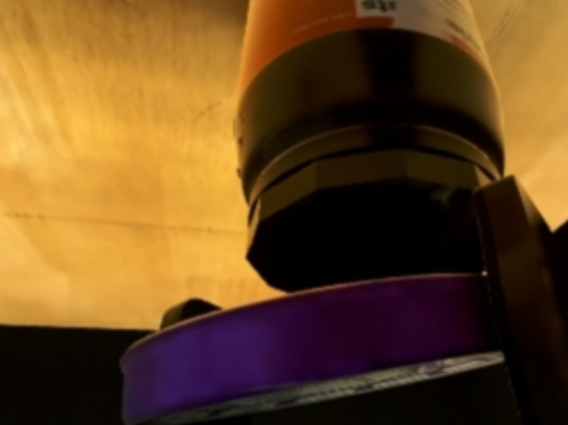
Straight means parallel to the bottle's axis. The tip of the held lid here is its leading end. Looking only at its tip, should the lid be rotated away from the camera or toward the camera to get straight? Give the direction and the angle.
Away from the camera, 10°
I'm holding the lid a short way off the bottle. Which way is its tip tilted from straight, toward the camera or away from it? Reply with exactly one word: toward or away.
toward
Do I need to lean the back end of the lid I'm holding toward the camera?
Yes.
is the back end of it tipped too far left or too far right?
right
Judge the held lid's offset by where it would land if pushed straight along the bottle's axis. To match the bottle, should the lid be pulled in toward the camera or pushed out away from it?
Pushed out
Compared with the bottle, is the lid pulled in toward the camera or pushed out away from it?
Pulled in
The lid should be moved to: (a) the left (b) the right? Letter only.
b
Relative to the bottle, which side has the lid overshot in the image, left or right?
Left
